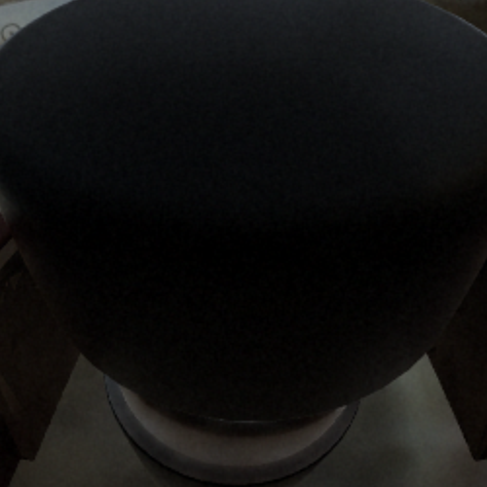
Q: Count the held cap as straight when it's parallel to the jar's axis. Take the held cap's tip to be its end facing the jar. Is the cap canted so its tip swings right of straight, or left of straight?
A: Right
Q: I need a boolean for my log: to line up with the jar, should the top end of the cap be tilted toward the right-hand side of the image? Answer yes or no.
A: yes
